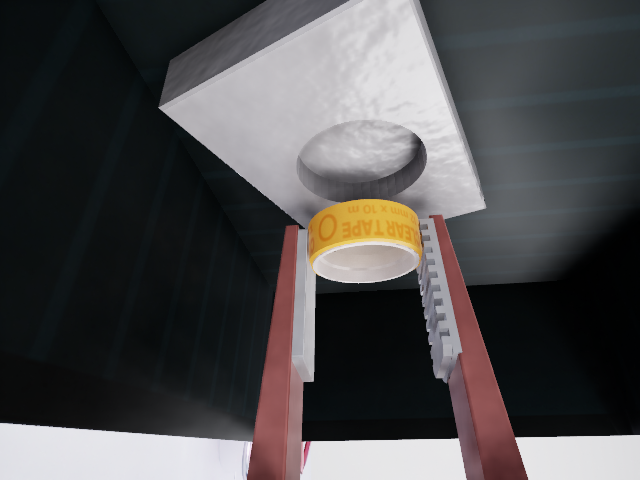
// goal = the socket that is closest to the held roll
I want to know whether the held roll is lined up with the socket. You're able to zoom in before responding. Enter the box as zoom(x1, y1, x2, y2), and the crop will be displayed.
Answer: zoom(230, 70, 500, 340)
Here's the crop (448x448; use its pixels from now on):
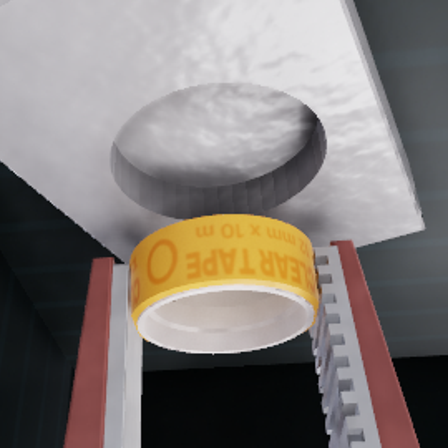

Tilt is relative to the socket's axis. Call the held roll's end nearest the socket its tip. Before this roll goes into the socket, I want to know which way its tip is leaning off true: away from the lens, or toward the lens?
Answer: Toward the lens

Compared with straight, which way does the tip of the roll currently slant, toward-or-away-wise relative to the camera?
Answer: Toward the camera

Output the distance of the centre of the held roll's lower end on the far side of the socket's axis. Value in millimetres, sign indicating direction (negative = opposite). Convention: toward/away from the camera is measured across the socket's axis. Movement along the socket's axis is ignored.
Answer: +21

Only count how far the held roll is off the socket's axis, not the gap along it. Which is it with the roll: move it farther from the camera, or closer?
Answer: Move it closer to the camera, 21 mm.

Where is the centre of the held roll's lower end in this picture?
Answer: [219, 258]

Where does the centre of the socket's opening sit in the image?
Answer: [216, 162]

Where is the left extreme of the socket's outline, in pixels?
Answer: [111, 172]

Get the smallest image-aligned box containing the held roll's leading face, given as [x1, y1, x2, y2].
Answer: [130, 210, 311, 295]

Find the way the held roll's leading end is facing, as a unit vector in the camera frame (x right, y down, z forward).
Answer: [-0.02, -0.90, 0.43]

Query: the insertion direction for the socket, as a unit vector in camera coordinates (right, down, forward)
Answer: [-0.01, -0.88, 0.47]

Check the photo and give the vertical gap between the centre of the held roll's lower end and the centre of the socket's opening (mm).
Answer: 6 mm

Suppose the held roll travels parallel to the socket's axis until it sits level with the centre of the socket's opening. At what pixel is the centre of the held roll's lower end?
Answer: [217, 231]
